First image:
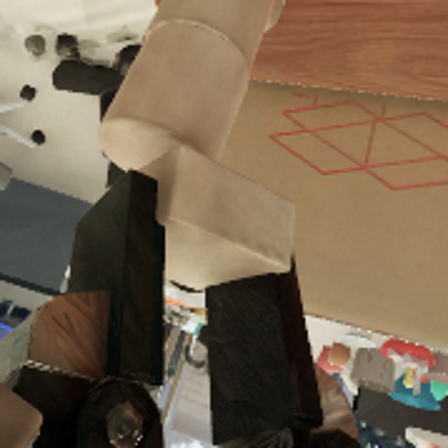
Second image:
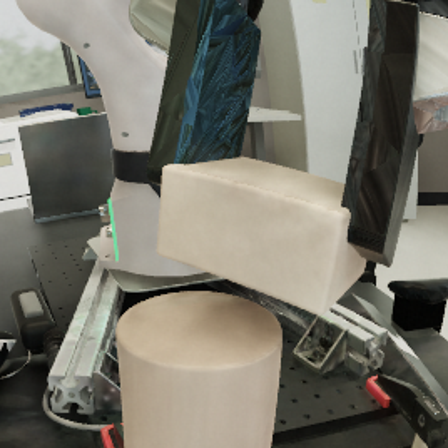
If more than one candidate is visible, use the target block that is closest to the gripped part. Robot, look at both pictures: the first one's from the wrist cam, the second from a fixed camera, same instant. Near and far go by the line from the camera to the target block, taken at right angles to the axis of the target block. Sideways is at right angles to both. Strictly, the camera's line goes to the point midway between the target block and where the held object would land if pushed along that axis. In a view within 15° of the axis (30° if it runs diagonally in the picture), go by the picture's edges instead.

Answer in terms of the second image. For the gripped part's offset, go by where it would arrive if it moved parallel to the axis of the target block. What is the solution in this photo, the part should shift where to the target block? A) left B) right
A

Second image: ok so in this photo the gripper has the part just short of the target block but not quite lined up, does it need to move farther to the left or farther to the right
farther to the left

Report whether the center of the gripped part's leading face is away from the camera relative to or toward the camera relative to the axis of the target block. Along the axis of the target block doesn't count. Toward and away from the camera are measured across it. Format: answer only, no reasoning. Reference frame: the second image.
away

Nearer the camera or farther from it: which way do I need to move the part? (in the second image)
Nearer the camera.

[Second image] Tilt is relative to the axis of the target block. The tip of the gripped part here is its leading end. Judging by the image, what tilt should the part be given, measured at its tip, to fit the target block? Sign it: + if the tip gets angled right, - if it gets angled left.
9°

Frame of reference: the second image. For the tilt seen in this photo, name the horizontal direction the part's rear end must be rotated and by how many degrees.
Left, 9°

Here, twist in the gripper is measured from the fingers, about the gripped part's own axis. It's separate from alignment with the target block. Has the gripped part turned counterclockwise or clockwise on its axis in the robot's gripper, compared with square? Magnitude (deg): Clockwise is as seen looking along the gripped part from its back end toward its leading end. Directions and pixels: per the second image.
0°
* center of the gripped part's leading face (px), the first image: (197, 194)
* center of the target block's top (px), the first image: (153, 159)
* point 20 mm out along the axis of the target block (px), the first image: (119, 235)
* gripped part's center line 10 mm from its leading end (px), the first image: (189, 238)
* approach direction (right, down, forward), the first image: [0.32, -0.84, 0.44]
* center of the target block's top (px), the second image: (199, 323)
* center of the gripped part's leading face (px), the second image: (268, 264)
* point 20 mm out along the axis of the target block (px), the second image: (194, 204)
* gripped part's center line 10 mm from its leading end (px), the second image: (277, 206)
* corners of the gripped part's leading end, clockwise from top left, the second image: (153, 255), (229, 227), (364, 274), (322, 319)
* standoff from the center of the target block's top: 7.9 mm
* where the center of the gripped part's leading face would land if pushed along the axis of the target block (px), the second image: (267, 306)
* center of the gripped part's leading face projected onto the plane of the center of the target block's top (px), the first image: (208, 164)
